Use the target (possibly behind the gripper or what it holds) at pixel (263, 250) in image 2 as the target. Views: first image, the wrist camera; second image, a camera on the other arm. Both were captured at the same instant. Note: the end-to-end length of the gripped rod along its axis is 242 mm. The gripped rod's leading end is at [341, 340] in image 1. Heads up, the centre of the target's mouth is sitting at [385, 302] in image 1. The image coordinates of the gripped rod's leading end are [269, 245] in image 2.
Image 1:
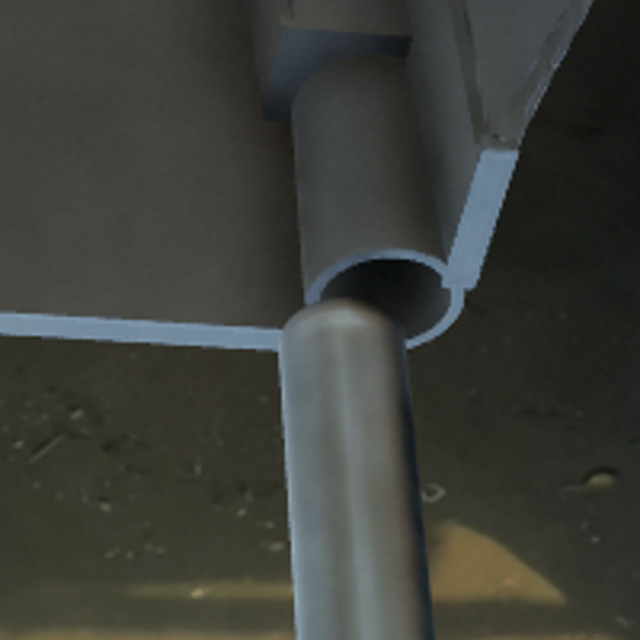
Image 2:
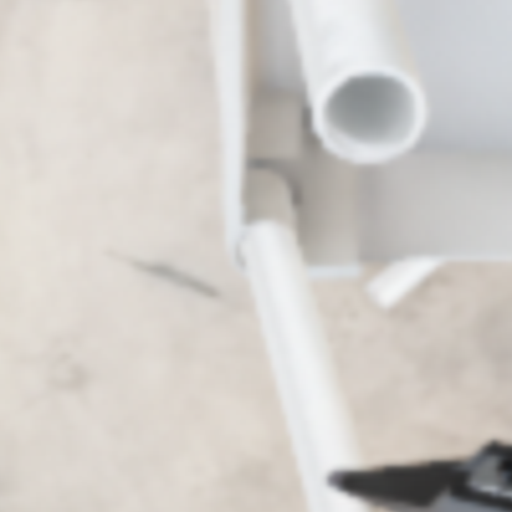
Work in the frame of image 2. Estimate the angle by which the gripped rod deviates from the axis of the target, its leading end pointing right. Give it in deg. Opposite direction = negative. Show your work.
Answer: Leading end at [269, 245]
50 mm back along its center line: [297, 344]
If it were straight, that would be at [283, 347]
The difference has a component of 14.2 px right
At about 4.18 px/mm, that's 14.2 / 4.18 = 3.4 mm
Its rear end leans asin(3.4 / 50) = 4° that way, so its leading end points left
So: -4
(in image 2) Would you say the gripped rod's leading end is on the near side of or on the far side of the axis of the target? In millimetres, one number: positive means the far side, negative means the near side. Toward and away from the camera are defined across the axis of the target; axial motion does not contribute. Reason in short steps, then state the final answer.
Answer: Image 2: leading end at [269, 245], target at [263, 250]
Image 1: leading end at [341, 340], target at [385, 302]
Let g be the gap along the axis, d the offset away from image 2's camera, and s the offset to the right in image 2
s ≈ 1.7 mm
In image 2 it looks -1.3 mm out along the axis: 0.51 g + 0.86 d = -1.3
In image 1 it looks 3.7 mm out along the axis: 0.77 g + 0.09 d - 0.63 s = 3.7
Solving: g = 6.8 mm, d = -5.6 mm
So: -5.6
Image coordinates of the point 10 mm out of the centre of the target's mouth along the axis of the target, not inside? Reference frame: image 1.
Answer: [391, 371]
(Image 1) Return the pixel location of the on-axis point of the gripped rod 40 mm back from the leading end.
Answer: [365, 623]
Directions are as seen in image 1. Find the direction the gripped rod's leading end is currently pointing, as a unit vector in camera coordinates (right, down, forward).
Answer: [-0.04, -0.81, 0.59]
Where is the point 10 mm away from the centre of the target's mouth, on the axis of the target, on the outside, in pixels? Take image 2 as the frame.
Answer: [266, 269]
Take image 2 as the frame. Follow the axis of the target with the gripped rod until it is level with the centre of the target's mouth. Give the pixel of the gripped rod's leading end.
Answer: [267, 232]
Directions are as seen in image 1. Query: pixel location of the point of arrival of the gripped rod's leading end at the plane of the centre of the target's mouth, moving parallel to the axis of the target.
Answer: [338, 293]
